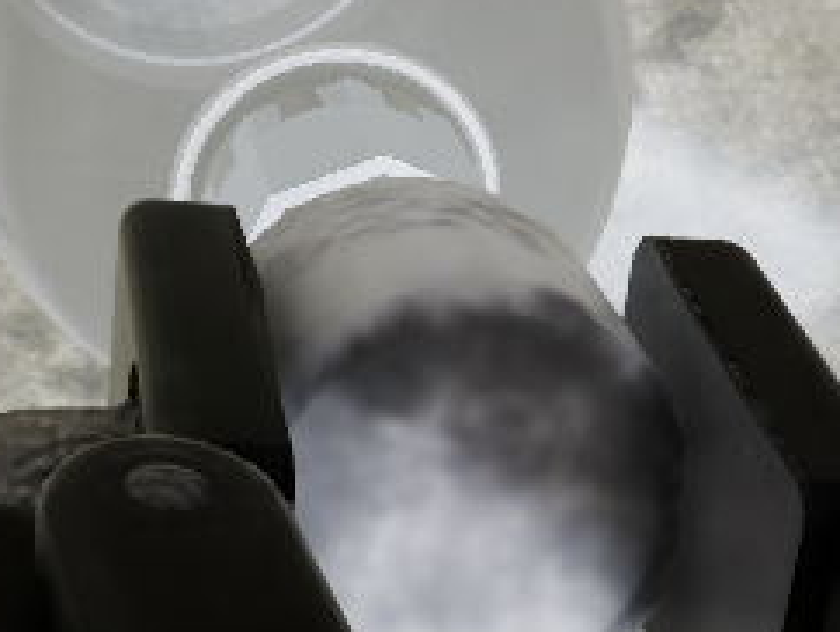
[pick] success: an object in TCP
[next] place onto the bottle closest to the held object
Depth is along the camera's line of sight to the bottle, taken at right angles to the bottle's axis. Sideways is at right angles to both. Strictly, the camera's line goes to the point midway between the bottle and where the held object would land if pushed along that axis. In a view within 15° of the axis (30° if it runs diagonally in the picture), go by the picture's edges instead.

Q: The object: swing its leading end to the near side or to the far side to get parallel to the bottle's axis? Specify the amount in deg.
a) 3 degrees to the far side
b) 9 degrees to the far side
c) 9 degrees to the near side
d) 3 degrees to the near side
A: d
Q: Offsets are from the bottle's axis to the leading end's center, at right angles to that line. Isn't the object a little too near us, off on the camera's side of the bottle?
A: Yes
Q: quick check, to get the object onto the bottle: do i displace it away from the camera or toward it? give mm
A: away from the camera, 3 mm
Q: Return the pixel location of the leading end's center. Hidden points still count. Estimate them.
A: (403, 378)
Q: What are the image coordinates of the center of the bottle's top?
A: (374, 301)
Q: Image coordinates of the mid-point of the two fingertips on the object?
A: (417, 345)
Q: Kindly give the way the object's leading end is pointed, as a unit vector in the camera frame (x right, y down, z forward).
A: [0.01, -0.22, 0.97]
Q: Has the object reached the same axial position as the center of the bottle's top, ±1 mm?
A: no
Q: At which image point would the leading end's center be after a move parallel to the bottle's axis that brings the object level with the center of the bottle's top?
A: (360, 270)
